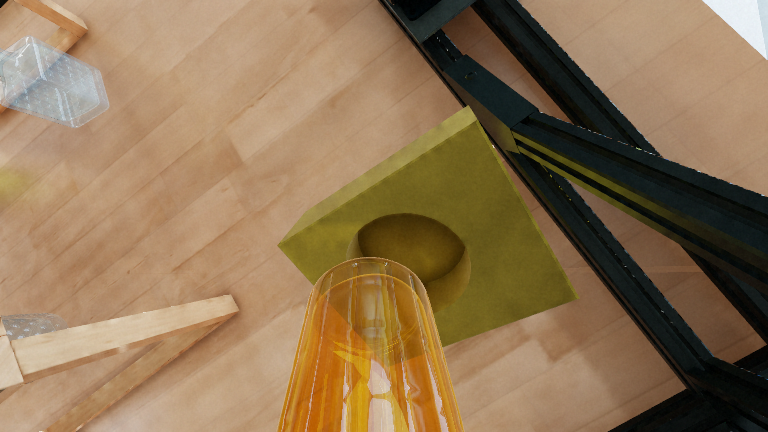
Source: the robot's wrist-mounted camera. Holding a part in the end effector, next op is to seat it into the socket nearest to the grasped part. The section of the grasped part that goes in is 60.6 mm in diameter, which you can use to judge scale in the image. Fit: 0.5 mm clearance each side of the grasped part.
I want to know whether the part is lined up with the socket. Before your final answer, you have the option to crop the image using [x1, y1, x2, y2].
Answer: [200, 102, 530, 432]
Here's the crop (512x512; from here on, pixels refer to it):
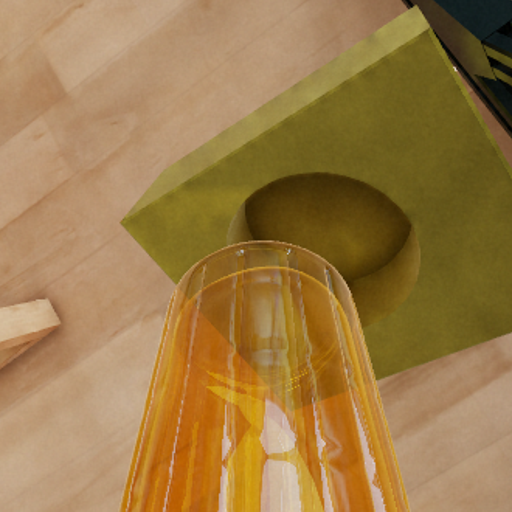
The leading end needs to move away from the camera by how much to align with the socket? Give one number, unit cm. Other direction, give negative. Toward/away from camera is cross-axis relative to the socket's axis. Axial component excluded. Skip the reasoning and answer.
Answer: -2.16
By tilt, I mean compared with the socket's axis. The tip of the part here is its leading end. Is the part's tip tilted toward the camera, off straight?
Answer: No.
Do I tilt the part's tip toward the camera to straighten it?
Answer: Yes.
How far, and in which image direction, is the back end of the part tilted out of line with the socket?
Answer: 11.2° to the right
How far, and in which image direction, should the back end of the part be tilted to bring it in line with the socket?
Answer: 11.2° to the left
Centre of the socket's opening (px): (320, 259)
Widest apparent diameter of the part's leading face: 177 px
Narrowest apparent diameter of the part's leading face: 138 px
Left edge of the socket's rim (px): (226, 238)
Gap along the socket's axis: 0.63 cm
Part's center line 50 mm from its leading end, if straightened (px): (222, 456)
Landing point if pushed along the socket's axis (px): (265, 300)
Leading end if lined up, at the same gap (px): (318, 271)
